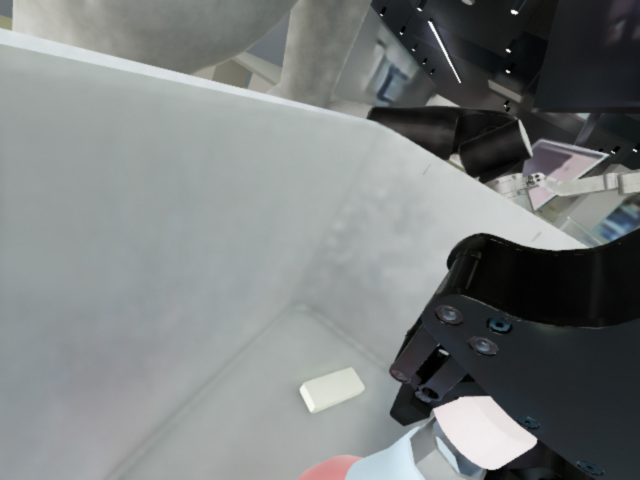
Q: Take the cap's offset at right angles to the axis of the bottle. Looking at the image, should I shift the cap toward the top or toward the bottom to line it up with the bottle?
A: Shift it toward the bottom of the image.

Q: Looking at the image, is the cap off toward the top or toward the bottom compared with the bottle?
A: It's off toward the top of the image.

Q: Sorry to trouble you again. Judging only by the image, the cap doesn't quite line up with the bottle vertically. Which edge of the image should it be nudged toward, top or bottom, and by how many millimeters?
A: Bottom, 4 mm
